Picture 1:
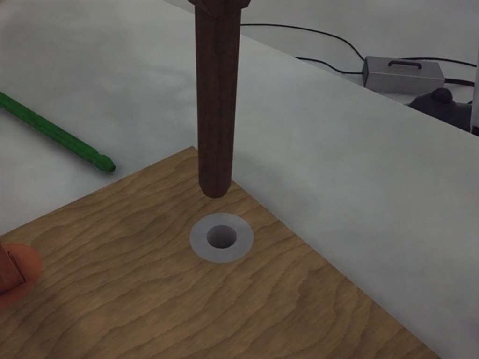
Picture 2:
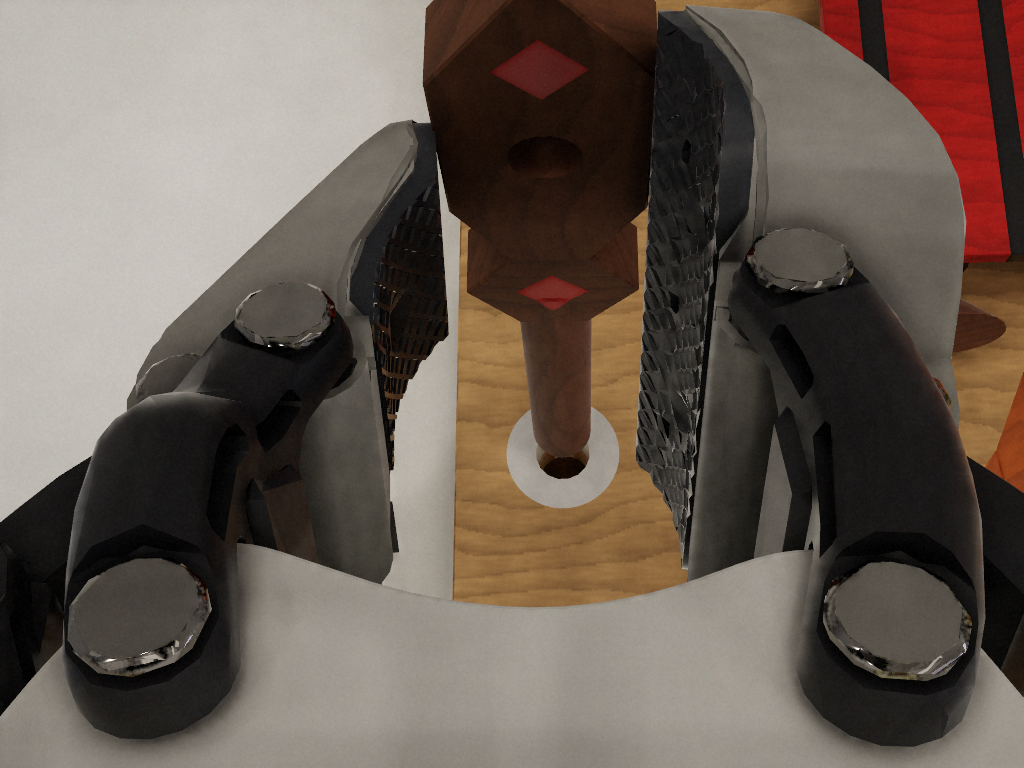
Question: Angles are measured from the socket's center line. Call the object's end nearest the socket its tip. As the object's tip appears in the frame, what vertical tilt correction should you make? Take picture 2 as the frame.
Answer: Tip tilted up
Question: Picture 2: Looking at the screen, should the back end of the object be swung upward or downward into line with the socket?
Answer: downward
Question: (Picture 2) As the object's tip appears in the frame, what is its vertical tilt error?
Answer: Tip tilted down
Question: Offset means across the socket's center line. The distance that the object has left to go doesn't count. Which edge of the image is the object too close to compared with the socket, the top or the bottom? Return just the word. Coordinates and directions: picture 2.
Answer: bottom
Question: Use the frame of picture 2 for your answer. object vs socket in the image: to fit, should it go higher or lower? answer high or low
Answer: high
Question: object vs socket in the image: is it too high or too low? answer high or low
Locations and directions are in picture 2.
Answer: low
